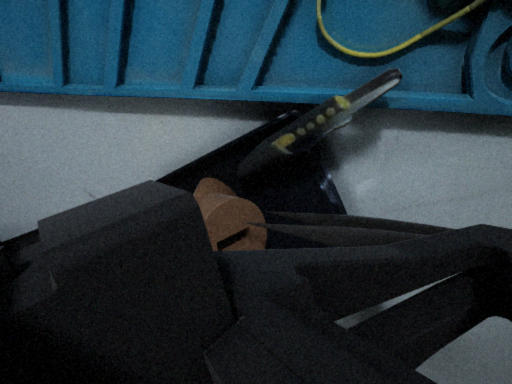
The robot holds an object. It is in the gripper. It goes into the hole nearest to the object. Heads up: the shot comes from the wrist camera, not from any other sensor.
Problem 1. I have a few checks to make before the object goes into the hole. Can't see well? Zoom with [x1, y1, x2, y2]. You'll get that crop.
[150, 140, 340, 330]
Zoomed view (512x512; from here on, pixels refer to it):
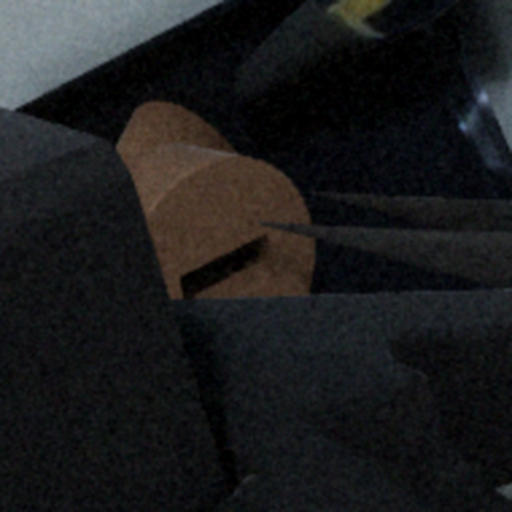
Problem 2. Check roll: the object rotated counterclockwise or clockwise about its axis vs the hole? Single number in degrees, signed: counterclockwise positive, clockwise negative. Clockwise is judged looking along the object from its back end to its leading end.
0
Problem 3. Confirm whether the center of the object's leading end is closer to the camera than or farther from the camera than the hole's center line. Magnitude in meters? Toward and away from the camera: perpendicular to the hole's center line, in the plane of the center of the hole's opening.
farther, 0.002 m
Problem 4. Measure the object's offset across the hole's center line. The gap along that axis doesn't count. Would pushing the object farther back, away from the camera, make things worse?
Yes
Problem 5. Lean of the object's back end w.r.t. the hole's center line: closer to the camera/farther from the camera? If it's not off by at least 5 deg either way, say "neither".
farther
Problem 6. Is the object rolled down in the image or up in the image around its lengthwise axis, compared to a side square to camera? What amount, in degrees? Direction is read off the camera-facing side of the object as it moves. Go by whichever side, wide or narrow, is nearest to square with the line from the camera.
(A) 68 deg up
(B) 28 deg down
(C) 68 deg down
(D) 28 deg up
B
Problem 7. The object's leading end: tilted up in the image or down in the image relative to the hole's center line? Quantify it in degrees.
down, 5 deg
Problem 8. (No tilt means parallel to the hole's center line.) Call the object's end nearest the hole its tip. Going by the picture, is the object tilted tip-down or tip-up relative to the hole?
tip-down
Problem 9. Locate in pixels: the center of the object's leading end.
[285, 207]
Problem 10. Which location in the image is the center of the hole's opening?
[229, 273]
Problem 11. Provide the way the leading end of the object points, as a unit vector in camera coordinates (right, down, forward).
[-0.74, -0.06, 0.67]
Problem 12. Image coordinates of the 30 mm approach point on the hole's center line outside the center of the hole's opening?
[353, 324]
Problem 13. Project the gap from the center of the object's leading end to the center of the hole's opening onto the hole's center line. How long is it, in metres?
0.006 m
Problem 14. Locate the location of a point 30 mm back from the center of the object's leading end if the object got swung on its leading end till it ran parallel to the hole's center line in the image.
[422, 244]
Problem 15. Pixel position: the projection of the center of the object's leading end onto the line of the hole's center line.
[250, 282]
